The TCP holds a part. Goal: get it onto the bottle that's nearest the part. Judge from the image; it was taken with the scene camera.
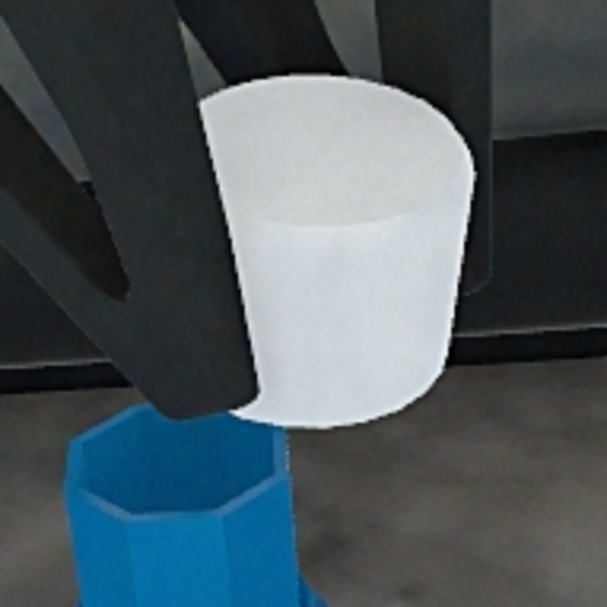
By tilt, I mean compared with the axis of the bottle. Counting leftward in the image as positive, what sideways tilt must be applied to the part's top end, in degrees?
7°

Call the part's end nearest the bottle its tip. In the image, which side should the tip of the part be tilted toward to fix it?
Right

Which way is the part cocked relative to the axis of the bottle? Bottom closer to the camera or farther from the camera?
Farther

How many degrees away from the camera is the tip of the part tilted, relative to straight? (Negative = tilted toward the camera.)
10°

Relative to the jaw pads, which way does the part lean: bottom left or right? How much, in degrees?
1 deg right

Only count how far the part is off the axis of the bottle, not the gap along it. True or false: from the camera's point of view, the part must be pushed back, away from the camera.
False

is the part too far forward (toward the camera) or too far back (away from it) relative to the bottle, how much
too far back, 7.9 mm

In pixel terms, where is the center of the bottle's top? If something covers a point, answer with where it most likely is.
(175, 458)

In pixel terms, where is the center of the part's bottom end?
(297, 334)

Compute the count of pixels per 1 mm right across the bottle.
9.3

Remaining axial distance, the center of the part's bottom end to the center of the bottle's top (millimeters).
9.5 mm

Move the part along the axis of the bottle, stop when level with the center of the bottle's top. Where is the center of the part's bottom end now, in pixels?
(303, 409)

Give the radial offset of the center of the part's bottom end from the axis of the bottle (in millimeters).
16.2
